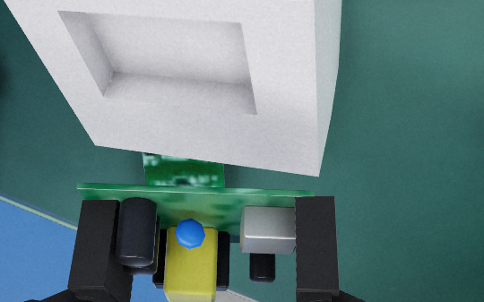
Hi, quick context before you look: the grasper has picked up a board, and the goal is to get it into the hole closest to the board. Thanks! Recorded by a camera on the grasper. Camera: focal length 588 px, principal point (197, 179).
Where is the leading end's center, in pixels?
(196, 214)

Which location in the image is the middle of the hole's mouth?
(162, 65)

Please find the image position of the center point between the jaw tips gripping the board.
(208, 222)

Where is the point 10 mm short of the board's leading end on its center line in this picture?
(194, 256)

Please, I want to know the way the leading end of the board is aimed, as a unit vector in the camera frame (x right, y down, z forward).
[0.04, -0.93, 0.37]

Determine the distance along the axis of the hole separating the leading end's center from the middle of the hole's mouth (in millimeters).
42.9

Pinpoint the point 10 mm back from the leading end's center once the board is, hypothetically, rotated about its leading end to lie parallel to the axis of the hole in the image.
(185, 254)

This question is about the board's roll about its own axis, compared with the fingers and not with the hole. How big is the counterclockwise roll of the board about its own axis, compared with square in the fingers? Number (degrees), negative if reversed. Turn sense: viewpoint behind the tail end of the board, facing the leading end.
-9

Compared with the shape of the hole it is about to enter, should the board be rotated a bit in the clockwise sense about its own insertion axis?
No

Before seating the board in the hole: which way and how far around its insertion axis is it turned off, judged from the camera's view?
clockwise 11°

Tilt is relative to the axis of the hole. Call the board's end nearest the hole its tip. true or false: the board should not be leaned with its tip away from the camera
false

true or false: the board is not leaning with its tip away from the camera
true

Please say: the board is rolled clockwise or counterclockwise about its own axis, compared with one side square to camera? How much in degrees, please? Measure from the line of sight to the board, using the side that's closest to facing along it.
2° counterclockwise

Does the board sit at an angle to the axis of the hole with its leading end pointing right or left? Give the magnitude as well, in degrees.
13° left

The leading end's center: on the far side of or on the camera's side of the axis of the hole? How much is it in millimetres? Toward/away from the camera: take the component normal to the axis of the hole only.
10.0 mm to the camera's side

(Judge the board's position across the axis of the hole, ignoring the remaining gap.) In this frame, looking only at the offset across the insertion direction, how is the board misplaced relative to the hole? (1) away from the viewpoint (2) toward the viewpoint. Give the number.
2
